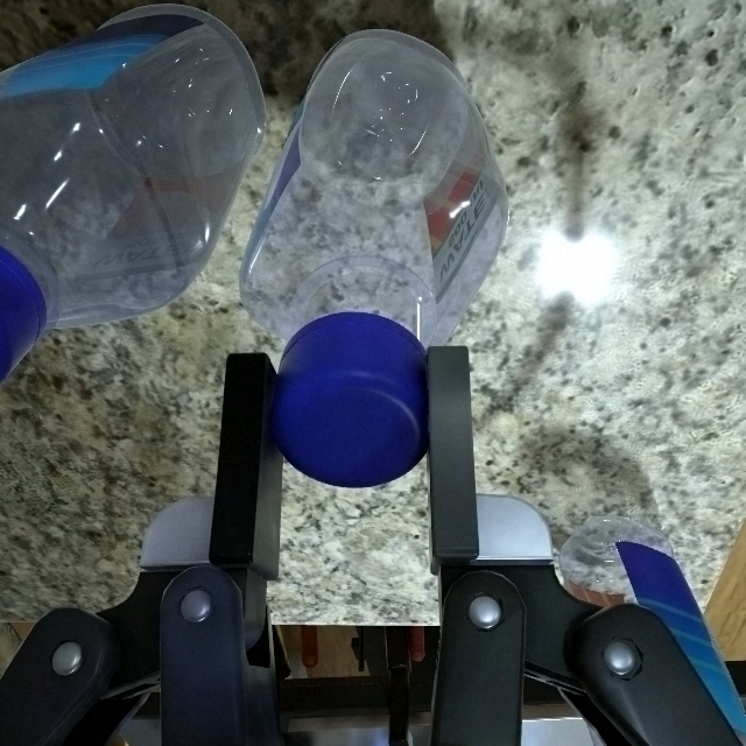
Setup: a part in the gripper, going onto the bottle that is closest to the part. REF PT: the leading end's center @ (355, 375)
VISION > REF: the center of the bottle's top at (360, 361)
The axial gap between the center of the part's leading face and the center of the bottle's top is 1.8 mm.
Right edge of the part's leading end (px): (432, 382)
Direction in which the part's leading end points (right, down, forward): [0.03, -0.62, 0.79]
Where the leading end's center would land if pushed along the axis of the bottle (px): (356, 370)

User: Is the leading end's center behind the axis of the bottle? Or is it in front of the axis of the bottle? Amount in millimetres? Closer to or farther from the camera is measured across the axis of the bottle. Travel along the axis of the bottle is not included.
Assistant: Behind, 2 mm

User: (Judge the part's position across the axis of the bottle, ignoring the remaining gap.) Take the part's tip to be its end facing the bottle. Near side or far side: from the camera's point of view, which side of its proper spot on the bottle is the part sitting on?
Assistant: Far side

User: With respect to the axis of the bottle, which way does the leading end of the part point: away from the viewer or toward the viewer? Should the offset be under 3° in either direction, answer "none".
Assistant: none

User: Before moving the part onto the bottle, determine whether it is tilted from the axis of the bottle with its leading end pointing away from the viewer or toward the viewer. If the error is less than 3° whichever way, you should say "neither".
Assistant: neither

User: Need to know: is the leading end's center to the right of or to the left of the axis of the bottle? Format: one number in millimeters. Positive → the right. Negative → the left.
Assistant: -1

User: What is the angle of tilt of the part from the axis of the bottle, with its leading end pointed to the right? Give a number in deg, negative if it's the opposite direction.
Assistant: -1
